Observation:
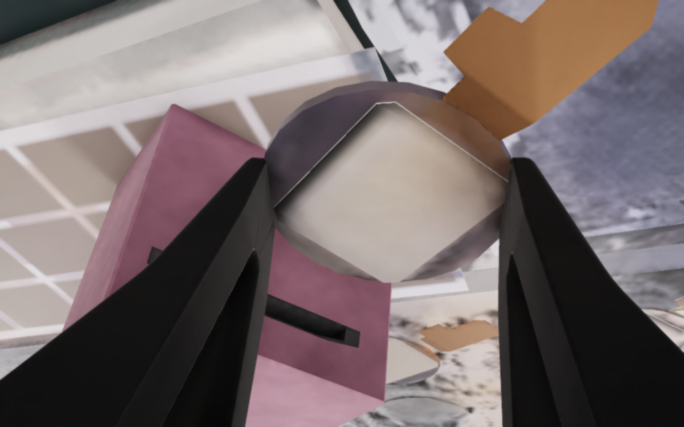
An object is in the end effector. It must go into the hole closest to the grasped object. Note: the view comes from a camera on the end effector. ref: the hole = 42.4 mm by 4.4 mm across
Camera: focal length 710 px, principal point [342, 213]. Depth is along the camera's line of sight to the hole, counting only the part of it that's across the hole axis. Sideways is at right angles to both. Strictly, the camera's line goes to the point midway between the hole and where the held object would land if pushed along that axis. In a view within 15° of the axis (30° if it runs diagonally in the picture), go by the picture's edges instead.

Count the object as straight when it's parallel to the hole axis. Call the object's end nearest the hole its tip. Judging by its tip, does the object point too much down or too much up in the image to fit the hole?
down

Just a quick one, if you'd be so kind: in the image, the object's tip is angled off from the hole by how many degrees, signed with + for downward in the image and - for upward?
+3°

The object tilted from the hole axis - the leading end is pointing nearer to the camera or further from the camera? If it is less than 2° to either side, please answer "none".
nearer

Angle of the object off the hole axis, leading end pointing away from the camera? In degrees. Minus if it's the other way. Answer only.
-4

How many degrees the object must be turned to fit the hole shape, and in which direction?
5° counterclockwise

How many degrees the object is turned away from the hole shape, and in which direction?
5° clockwise

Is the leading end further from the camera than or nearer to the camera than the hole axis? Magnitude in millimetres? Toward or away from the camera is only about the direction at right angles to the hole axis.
2.2 mm nearer

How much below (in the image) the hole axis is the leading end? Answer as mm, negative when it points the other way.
0.3

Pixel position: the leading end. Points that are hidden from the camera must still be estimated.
[317, 258]

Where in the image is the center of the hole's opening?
[260, 302]

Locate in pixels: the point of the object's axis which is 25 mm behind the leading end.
[401, 180]

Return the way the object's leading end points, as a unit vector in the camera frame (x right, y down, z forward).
[-0.56, 0.54, 0.63]

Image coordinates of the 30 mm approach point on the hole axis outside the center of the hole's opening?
[340, 238]

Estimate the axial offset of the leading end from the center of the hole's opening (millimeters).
24.3

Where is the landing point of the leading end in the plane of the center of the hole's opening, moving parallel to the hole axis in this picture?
[255, 308]

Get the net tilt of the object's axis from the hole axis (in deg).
5
